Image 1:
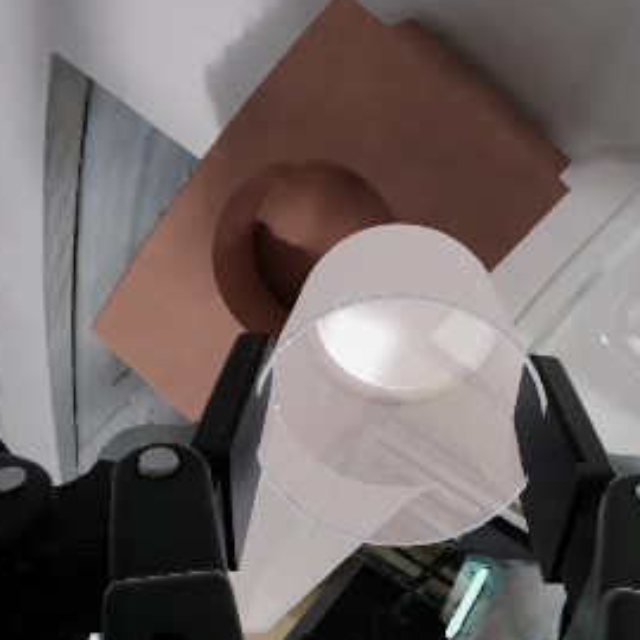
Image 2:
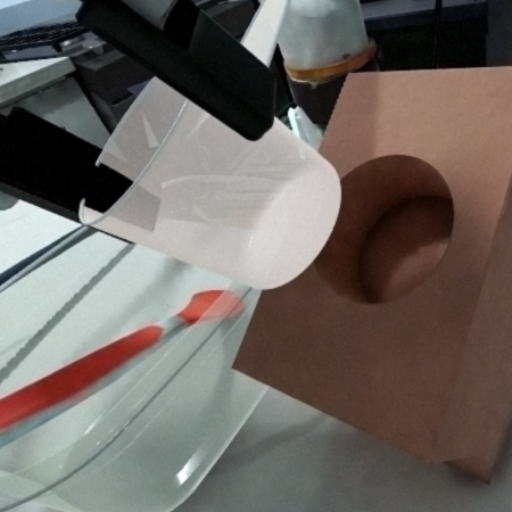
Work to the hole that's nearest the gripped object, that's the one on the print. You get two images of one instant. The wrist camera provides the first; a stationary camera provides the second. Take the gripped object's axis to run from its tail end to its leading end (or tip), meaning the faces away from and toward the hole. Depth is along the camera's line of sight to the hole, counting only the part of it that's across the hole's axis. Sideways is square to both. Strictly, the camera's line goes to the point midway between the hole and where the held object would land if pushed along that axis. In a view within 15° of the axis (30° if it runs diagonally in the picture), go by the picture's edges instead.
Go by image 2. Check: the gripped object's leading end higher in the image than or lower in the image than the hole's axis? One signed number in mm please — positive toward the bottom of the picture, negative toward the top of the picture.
14.1

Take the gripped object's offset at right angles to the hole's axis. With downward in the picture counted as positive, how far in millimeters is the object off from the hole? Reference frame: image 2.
+14.1 mm

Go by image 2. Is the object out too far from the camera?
Yes

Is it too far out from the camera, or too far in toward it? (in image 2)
Too far out from the camera, 22.3 mm.

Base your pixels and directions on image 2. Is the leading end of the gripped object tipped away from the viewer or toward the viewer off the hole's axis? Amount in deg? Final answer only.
Toward, 13°

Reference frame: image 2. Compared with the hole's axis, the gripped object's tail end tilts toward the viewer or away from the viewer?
Away
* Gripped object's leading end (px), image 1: (399, 316)
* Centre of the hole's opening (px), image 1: (303, 258)
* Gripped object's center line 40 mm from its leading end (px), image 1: (399, 410)
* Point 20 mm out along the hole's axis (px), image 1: (277, 271)
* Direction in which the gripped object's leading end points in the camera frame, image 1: [-0.05, -0.52, 0.85]
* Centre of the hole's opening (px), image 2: (377, 225)
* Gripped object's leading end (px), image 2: (292, 225)
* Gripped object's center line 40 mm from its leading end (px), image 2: (169, 152)
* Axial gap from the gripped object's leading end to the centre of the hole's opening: 6.3 mm
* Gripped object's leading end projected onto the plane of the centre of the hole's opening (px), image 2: (305, 232)
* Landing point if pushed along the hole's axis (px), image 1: (402, 310)

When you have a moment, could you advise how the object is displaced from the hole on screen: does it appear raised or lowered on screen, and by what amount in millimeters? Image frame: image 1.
Lowered, 12.4 mm
